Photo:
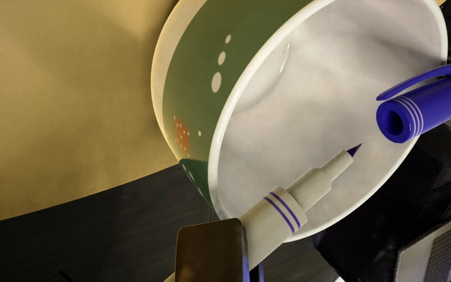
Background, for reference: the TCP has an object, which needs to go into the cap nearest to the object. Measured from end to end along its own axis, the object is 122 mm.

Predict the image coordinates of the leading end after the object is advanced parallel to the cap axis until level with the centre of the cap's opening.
(409, 121)
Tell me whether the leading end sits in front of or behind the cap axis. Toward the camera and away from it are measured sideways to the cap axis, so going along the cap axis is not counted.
in front
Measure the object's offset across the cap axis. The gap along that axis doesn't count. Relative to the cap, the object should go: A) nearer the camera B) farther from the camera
B
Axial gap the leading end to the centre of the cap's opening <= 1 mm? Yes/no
no
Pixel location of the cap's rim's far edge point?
(384, 126)
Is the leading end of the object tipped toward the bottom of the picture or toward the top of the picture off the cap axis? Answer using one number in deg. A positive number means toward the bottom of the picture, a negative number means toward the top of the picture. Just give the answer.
-14
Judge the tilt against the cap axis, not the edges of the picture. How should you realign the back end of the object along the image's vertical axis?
Tilt it up
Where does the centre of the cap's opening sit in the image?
(392, 122)
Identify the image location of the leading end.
(363, 142)
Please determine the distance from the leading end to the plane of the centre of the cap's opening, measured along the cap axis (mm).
22.7
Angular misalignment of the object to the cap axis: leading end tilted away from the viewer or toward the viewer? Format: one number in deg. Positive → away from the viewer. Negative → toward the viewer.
-9
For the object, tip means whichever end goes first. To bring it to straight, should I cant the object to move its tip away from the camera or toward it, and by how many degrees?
Tip away from the camera, 9°
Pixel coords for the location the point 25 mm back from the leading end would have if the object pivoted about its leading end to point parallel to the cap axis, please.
(306, 168)
